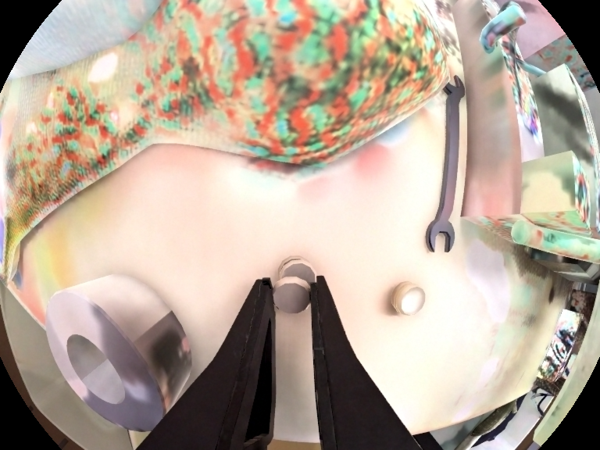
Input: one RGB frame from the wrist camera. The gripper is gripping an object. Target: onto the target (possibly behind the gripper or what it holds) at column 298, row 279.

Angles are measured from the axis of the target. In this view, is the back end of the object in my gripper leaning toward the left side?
Yes
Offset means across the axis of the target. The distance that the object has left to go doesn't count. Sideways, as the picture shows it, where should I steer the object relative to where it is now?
Further right
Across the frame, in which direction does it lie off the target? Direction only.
left
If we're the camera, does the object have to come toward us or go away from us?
toward us
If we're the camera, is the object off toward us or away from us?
away from us
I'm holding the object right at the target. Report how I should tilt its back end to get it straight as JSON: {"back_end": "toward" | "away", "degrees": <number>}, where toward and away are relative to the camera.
{"back_end": "toward", "degrees": 10.7}
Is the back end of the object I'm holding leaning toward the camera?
No.
